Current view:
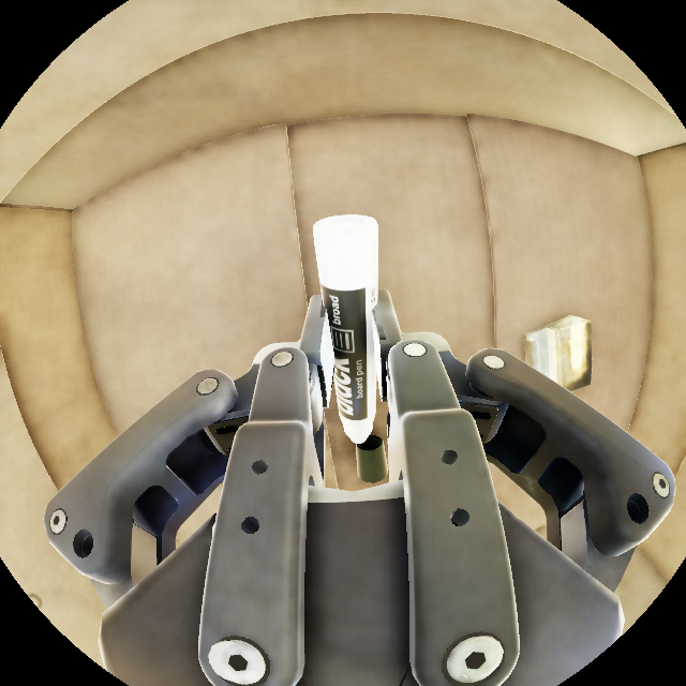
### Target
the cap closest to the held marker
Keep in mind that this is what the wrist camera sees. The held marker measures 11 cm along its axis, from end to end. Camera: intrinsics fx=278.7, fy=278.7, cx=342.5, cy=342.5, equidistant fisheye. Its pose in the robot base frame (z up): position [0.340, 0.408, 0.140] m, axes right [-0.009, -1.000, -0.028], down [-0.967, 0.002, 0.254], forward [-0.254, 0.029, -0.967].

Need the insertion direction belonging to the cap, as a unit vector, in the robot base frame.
[-0.99, -0.13, 0.00]

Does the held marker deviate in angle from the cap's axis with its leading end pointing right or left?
left

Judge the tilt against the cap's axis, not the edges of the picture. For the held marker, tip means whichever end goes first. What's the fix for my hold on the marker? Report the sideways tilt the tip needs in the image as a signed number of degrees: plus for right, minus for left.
3°

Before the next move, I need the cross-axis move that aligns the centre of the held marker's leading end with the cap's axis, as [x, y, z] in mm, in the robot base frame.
[0.7, -5.3, -3.2]

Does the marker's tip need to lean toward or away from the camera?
It needs to lean toward the camera.

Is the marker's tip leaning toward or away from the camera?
It's leaning away from the camera.

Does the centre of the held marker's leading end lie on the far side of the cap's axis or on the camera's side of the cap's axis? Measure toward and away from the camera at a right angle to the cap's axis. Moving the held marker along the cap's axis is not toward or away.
camera's side

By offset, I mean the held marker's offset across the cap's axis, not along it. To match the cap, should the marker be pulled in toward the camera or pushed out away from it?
Pushed out

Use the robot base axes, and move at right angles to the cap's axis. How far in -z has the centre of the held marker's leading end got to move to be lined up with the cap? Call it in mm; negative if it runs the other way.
3.2
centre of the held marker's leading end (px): (358, 437)
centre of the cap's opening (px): (369, 442)
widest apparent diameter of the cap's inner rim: 26 px
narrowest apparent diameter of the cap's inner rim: 15 px
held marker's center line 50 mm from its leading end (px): (354, 372)
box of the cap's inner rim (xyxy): [356, 435, 382, 450]
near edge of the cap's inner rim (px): (370, 450)
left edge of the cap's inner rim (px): (356, 444)
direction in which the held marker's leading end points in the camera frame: [0.07, 0.77, 0.63]
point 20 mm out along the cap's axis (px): (366, 412)
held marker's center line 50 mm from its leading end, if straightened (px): (346, 348)
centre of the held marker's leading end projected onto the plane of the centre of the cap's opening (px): (360, 447)
